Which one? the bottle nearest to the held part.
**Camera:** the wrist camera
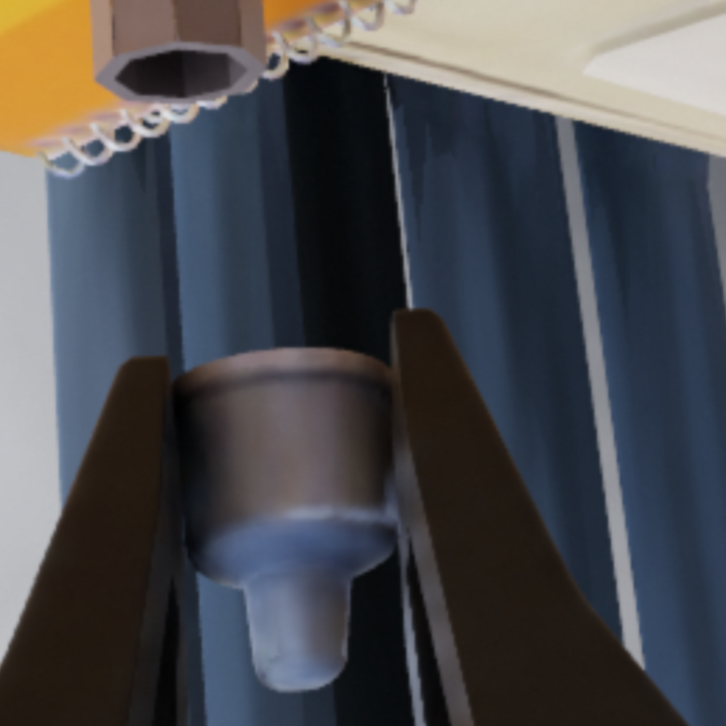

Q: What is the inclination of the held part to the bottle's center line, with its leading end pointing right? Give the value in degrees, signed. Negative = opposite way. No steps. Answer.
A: 1
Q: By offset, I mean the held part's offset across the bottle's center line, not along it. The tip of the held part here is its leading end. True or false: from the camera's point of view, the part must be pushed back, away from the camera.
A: False
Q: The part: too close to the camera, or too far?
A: Too far
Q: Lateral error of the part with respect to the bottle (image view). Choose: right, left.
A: Right
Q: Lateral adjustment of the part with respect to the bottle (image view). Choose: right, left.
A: Left
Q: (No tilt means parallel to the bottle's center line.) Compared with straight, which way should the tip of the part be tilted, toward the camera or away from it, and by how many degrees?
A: Toward the camera, 7°
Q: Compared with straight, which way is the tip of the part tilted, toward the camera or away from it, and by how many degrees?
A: Away from the camera, 7°
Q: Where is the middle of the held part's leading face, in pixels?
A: [280, 387]
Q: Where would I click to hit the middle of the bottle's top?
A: [181, 74]
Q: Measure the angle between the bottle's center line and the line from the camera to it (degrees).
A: 68
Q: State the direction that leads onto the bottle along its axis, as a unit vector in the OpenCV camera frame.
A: [-0.12, -0.93, 0.34]
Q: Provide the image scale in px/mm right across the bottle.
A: 13.5
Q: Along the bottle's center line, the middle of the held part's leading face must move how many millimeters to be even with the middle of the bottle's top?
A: 23 mm
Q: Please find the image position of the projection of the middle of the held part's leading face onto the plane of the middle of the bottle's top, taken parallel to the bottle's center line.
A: [258, 100]
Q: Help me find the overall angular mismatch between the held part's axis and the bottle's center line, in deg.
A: 7
